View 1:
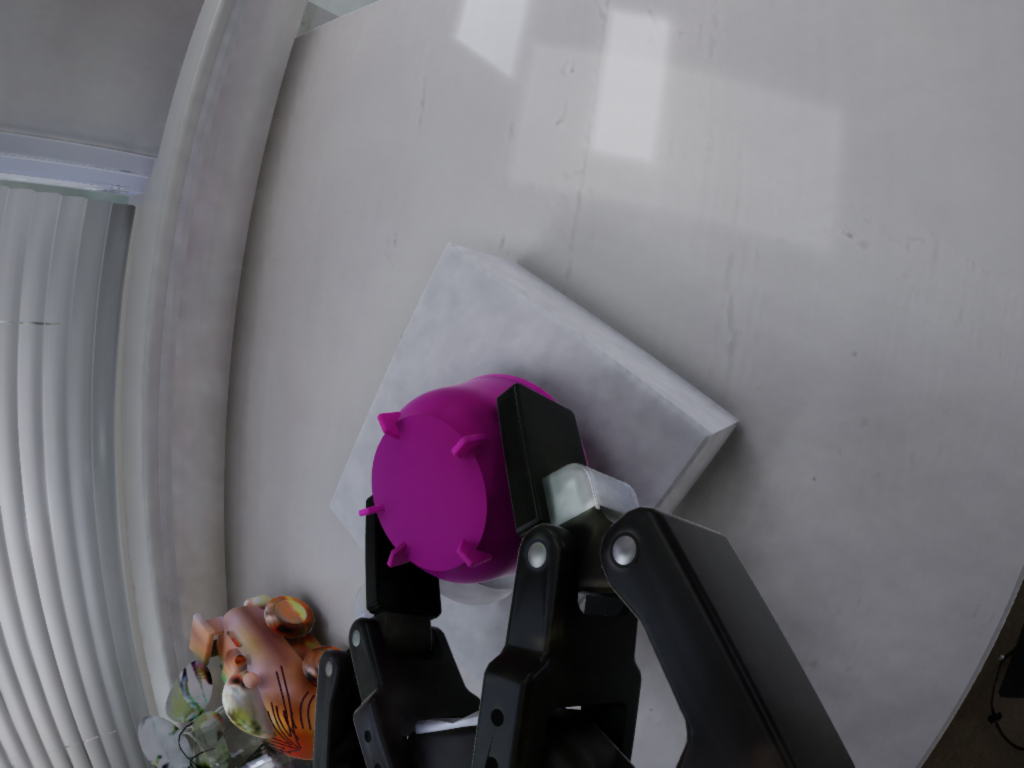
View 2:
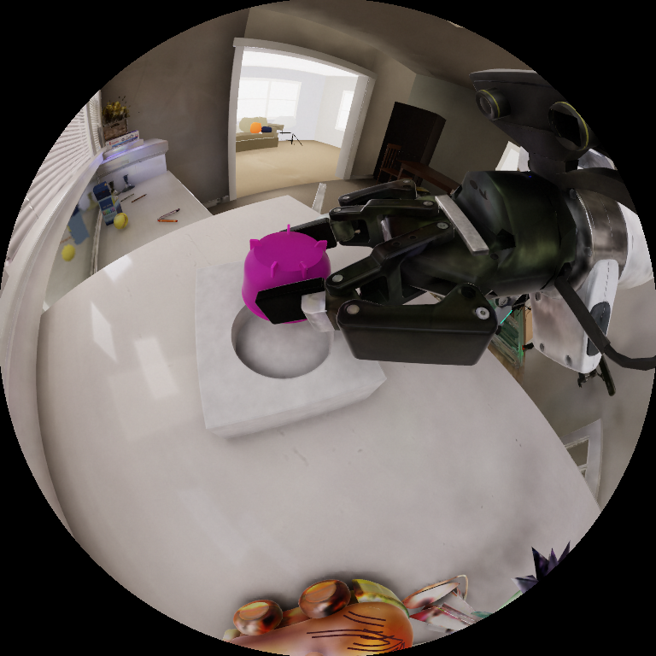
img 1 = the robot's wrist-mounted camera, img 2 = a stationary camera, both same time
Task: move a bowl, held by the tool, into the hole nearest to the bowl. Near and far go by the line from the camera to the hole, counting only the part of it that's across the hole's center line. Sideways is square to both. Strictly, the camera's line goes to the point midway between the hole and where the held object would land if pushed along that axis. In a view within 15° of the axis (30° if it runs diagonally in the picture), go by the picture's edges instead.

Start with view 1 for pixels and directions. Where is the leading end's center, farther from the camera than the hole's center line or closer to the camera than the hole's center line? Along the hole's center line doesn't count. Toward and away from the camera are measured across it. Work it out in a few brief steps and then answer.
View 1: leading end at (498, 476), hole at (455, 515)
View 2: leading end at (286, 287), hole at (282, 330)
Let g be the gap along the axis, d the offset away from view 1's camera, and s the offset downward in view 1
s ≈ -8.1 mm
In view 1 it looks -15.6 mm out along the axis: 0.68 g + 0.73 d + 0.02 s = -15.6
In view 2 it looks 28.1 mm out along the axis: 0.56 g - 0.78 d - 0.28 s = 28.1
Solving: g = 7.3 mm, d = -27.9 mm
Answer: closer

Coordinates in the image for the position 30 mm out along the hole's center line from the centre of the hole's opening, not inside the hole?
(389, 536)

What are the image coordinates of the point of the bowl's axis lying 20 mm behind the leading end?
(453, 487)

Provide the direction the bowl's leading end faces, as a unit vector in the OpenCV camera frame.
[0.57, -0.01, 0.82]

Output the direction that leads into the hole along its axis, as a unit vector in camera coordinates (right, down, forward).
[0.56, -0.02, 0.83]

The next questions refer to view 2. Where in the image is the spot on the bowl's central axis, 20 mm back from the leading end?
(287, 264)

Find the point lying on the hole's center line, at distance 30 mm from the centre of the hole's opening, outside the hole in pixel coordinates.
(283, 296)

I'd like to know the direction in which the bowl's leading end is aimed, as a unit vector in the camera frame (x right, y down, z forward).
[-0.16, 0.57, 0.80]

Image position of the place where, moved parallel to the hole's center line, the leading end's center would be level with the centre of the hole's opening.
(286, 295)

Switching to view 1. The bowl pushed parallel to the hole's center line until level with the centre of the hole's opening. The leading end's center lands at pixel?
(512, 472)
